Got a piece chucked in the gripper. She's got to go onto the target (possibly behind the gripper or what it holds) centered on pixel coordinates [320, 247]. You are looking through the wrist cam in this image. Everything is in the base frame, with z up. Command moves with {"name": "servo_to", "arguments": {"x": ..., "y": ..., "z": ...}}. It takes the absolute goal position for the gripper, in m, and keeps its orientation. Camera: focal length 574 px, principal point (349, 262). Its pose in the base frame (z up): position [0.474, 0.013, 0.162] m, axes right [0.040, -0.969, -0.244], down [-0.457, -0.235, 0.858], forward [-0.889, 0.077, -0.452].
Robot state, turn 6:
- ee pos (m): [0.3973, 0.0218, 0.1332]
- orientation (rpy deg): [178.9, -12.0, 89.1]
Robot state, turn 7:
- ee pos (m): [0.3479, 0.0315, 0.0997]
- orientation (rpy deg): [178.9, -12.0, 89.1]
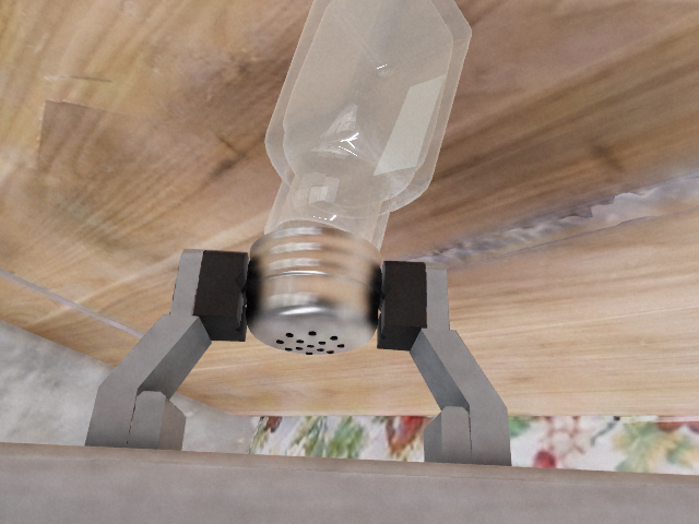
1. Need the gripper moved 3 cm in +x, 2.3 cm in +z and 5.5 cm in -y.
{"name": "servo_to", "arguments": {"x": 0.3779, "y": -0.0235, "z": 0.1227}}
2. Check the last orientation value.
[178.9, -12.0, 89.1]
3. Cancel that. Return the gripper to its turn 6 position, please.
{"name": "servo_to", "arguments": {"x": 0.3973, "y": 0.0218, "z": 0.1332}}
